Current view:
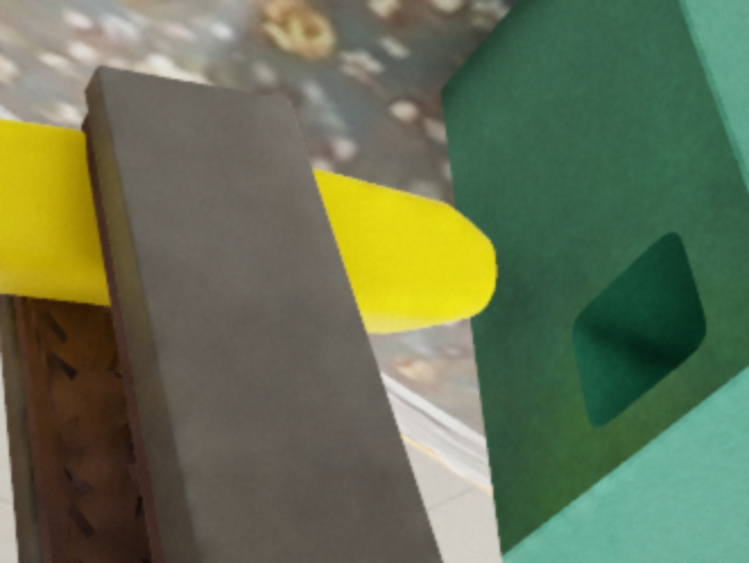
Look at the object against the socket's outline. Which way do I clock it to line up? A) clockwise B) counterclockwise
B
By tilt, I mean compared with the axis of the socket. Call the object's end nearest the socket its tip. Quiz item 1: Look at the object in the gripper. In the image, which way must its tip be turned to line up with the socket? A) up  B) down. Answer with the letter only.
B
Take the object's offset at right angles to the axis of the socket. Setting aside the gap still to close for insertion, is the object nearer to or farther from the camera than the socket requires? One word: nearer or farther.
farther
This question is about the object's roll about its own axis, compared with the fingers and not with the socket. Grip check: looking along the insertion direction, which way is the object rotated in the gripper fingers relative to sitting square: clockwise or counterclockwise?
Clockwise
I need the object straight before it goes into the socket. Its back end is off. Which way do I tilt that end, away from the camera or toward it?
Away from the camera.
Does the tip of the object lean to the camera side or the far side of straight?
It leans to the far side, by 10°.
